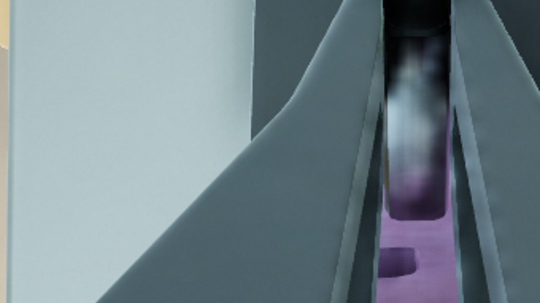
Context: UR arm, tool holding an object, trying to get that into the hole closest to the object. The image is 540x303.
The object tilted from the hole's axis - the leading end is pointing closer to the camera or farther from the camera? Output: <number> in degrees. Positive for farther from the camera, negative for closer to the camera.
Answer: 28

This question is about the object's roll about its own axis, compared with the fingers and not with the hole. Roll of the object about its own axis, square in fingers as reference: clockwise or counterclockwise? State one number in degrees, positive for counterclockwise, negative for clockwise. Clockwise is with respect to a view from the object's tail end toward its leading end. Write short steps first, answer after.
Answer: Across its leading end, its midline runs from (384, 200) to (447, 199)
Square in the fingers, that would run from (384, 200) to (447, 200)
So it's rolled about 1° counterclockwise
Final answer: 1

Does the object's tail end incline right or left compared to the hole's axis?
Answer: Right

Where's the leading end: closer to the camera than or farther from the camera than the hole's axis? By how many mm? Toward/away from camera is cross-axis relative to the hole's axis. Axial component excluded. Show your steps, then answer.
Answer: Leading end at (416, 200), hole at (376, 263)
Gap along the axis ≈ 8.4 mm
Pushed straight in, it lands at (420, 258)
Its miss has a component of 0.3 px farther from the camera
Scale that way ≈ 2.46 px/mm
Offset = 0.3 / 2.46 = 0.1 mm
Final answer: 0.1 mm farther
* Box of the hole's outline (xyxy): [331, 247, 419, 279]
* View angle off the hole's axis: 71°
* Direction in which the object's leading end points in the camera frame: [-0.03, 0.76, 0.65]
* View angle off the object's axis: 45°
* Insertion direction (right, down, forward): [0.06, 0.97, 0.23]
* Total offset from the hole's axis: 6.1 mm
